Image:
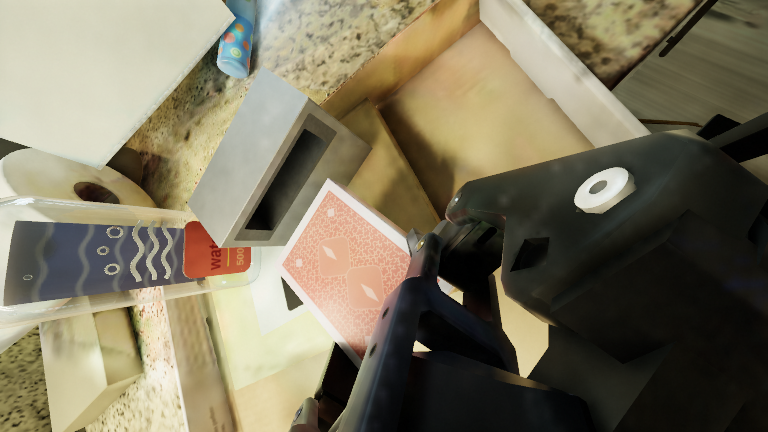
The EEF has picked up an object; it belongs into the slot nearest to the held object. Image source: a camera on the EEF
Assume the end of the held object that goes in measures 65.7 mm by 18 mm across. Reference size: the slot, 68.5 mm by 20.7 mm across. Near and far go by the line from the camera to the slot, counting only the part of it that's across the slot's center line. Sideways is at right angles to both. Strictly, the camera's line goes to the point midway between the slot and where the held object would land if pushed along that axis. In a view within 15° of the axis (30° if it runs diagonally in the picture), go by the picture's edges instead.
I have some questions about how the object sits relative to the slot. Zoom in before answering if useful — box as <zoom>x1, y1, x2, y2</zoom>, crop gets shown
<zoom>210, 70, 470, 330</zoom>
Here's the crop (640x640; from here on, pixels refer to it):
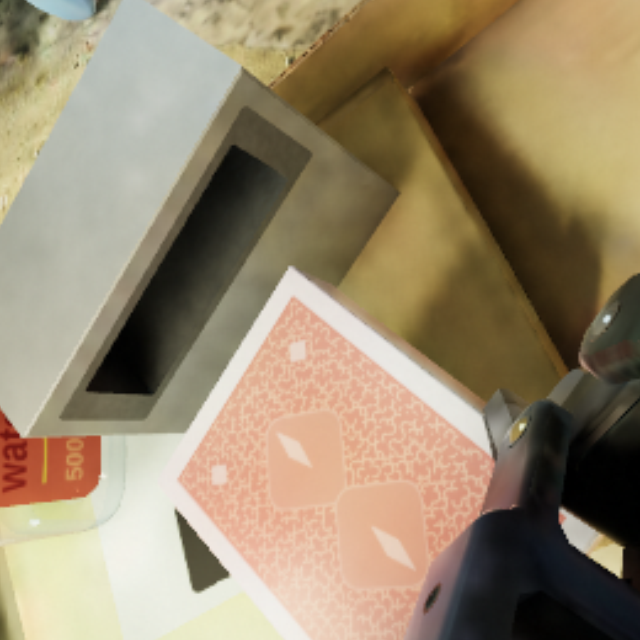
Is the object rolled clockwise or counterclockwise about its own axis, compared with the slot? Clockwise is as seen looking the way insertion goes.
clockwise
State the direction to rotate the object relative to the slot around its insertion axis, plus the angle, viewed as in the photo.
counterclockwise, 2°
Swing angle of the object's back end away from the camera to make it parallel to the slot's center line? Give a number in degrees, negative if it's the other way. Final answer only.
+4
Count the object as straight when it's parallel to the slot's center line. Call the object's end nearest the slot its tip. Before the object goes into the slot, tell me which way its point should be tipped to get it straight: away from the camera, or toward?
Toward
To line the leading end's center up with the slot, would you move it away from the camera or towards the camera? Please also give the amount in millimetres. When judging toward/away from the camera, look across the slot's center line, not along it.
towards, 20.2 mm
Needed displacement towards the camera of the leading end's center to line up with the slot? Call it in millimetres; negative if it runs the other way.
+20.2
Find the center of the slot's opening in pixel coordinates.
[188, 282]
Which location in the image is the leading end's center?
[244, 380]
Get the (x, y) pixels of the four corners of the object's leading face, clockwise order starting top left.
[289, 263], [331, 283], [205, 480], [152, 482]
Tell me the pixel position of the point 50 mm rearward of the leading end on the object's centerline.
[375, 505]
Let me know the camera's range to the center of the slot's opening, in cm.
15.8 cm
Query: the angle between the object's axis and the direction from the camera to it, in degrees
53°
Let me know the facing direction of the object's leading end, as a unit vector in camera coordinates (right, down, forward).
[-0.72, -0.55, 0.43]
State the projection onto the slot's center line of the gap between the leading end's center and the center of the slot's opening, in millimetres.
18.1 mm
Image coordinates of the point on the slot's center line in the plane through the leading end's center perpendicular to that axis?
[233, 324]
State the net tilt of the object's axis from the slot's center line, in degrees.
4°
